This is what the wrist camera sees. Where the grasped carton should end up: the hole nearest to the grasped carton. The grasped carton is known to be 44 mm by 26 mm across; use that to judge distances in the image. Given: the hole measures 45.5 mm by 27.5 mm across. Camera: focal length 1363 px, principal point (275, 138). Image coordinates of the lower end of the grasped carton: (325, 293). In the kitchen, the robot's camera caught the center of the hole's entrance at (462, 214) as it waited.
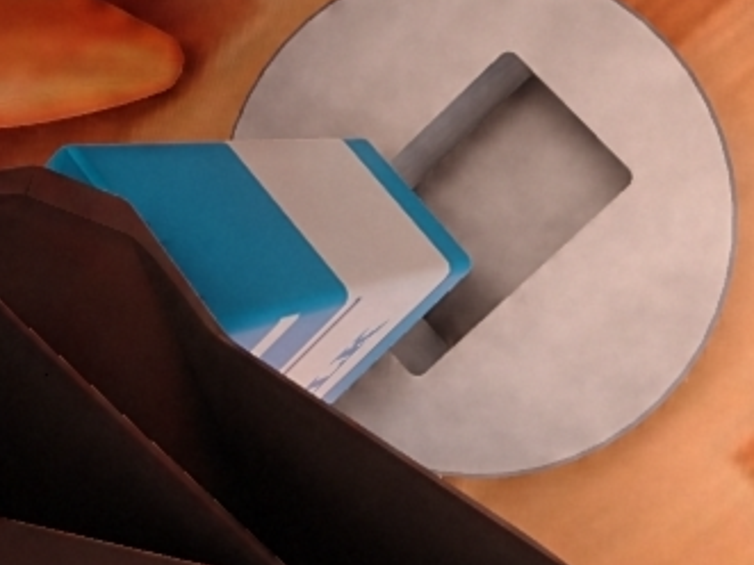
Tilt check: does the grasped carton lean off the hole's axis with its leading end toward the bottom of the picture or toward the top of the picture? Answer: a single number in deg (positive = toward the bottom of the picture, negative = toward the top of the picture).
-3
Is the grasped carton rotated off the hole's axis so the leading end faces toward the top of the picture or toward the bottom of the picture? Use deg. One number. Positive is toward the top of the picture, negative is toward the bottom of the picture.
3
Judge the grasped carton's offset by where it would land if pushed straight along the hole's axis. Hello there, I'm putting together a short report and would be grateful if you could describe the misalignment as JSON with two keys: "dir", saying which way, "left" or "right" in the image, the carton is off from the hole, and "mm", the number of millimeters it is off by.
{"dir": "left", "mm": 20}
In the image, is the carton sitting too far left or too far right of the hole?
Left
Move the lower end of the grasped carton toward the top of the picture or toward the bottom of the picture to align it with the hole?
Up
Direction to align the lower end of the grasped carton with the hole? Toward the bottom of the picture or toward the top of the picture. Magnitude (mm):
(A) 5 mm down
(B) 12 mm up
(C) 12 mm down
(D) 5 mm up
B
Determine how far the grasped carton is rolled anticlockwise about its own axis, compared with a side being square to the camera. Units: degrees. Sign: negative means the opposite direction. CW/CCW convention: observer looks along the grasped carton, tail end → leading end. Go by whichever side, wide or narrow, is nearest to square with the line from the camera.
28
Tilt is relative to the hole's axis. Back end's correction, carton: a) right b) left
a
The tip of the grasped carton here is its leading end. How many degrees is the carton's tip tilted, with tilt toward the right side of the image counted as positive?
11°
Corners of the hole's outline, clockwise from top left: (299, 248), (509, 46), (638, 177), (416, 381)
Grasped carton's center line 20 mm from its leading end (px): (260, 309)
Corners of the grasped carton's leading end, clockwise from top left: (365, 132), (479, 263), (285, 449), (187, 321)
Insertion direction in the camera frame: [0.30, 0.05, 0.95]
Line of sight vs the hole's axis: 10°
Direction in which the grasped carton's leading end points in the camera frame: [0.48, -0.01, 0.88]
